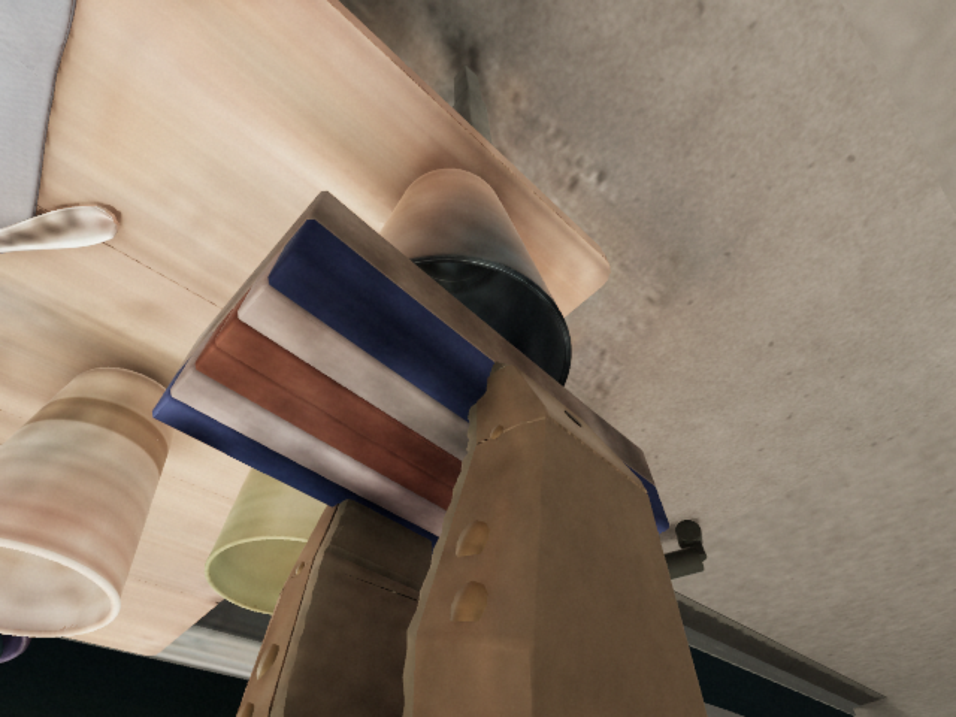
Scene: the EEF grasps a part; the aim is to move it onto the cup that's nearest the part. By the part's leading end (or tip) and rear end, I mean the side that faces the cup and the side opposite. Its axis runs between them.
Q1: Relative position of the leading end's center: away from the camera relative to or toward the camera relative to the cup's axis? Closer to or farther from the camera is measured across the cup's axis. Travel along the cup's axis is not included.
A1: Away

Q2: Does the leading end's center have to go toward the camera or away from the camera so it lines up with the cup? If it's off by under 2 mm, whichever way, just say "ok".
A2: Toward

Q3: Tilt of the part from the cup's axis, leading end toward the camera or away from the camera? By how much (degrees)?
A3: Away, 1.3 deg

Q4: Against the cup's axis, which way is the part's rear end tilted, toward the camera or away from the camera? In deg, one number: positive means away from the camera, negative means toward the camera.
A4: -1.3
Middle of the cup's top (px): x=449, y=368
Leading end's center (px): x=444, y=399
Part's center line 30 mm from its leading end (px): x=443, y=479
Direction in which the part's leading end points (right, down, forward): [-0.03, -0.62, 0.78]
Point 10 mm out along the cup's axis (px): x=449, y=390
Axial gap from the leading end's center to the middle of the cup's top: 7.5 mm
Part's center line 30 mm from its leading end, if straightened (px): x=444, y=481
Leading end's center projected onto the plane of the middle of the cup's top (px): x=445, y=382
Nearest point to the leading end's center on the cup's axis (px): x=449, y=384
